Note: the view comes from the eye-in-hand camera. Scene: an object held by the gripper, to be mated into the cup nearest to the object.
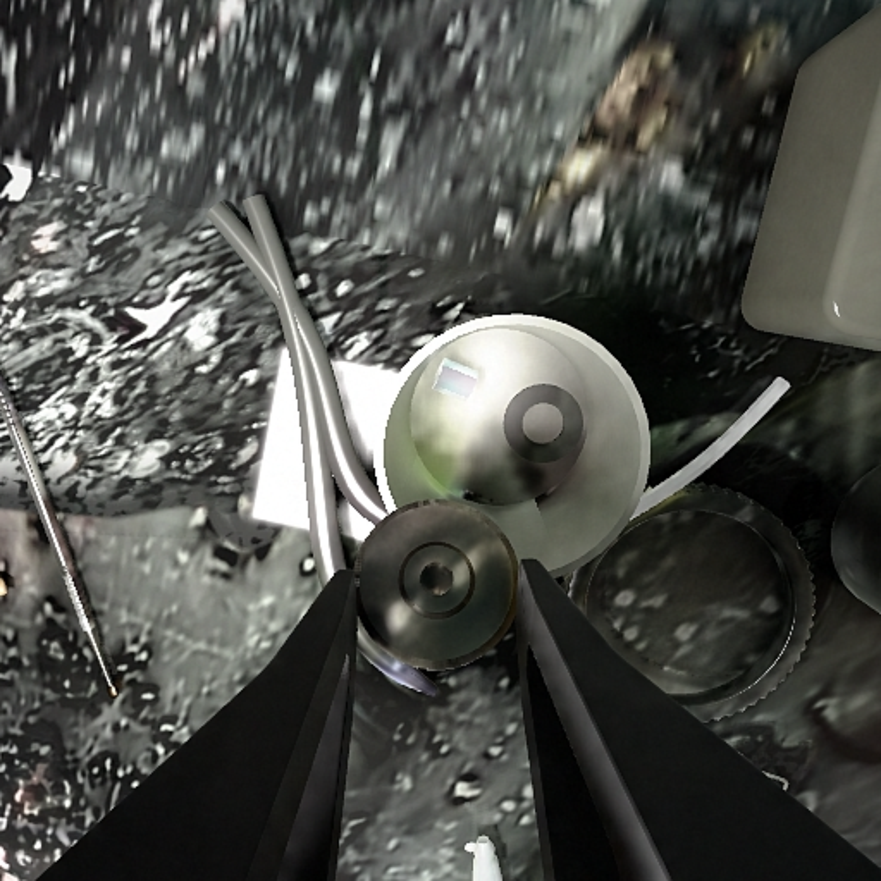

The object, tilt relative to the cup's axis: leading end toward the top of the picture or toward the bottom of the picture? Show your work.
Leading end at (436,584)
10 mm back along its center line: (437,575)
If it were straight, that would be at (434,605)
The difference has a component of 26.7 px toward the top of the picture
At about 5.42 px/mm, that's 26.7 / 5.42 = 4.9 mm
Its rear end leans asin(4.9 / 10) = 29° that way, so its leading end points toward the bottom of the picture
Answer: Down
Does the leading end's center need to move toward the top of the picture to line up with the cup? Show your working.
Leading end at (436,584), cup at (511,454)
Gap along the axis ≈ 24.8 mm
Pushed straight in, it lands at (440,543)
Its miss has a component of 89.2 px toward the bottom of the picture
Scale that way ≈ 4.41 px/mm
Offset = 89.2 / 4.41 = 20.2 mm
Answer: Yes
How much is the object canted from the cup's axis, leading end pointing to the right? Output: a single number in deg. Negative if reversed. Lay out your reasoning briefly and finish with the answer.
Leading end at (436,584)
10 mm back along its center line: (437,575)
If it were straight, that would be at (434,605)
The difference has a component of 2.7 px to the right
At about 5.7 px/mm, that's 2.7 / 5.7 = 0.5 mm
Its rear end leans asin(0.5 / 10) = 3° that way, so its leading end points to the left
Answer: -3
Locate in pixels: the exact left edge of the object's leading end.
(354,582)
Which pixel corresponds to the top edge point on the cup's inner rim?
(513,323)
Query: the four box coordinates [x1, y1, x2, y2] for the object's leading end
[354, 505, 517, 669]
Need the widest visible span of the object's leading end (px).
166
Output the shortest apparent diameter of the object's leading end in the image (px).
163
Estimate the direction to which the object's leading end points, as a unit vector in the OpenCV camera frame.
[-0.02, 0.34, 0.94]
